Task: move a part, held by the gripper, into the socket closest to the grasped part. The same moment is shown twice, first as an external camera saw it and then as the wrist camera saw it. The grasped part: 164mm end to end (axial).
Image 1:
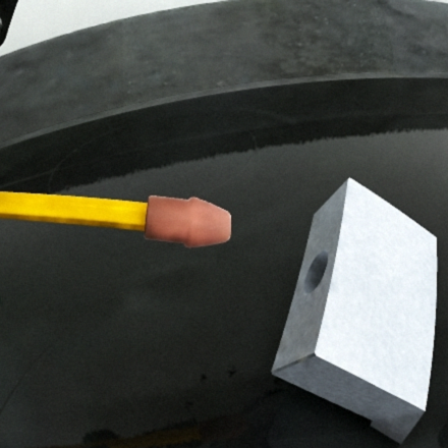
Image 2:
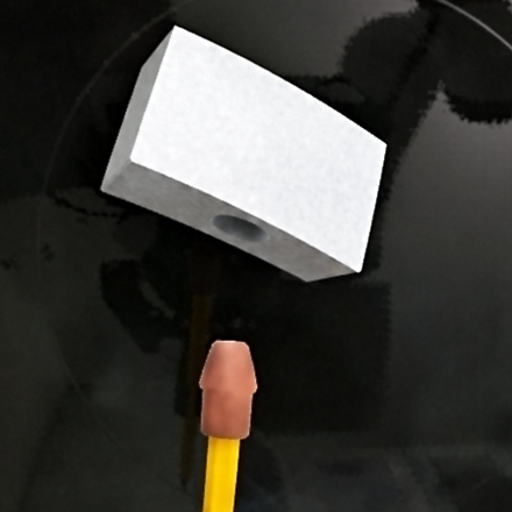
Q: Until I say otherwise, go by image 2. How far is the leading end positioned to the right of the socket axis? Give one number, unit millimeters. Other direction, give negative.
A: 5
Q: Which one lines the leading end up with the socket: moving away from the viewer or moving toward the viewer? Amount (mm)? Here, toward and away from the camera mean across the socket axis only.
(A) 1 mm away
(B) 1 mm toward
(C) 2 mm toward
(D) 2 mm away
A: D
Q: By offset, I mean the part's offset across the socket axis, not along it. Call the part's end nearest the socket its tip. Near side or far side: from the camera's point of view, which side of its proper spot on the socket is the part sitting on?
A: Near side
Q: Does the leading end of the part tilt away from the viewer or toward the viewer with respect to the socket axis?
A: toward
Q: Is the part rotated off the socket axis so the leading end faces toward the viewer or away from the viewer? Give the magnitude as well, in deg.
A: 15° toward
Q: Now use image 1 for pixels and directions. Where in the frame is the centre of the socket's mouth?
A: [315, 272]
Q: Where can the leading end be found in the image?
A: [229, 227]
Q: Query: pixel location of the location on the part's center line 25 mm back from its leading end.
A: [136, 216]
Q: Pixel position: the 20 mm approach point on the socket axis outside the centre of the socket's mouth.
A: [257, 240]
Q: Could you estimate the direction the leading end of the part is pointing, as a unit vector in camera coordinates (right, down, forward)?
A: [0.99, 0.11, 0.02]
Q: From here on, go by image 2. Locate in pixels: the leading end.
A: [230, 341]
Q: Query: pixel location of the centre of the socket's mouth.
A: [240, 228]
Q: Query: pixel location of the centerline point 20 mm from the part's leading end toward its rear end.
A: [225, 424]
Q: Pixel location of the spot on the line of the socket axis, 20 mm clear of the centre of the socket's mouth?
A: [219, 301]
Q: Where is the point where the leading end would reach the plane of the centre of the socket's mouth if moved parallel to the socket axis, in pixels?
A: [261, 231]
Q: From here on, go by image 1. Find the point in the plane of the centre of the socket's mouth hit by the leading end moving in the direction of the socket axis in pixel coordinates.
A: [321, 276]
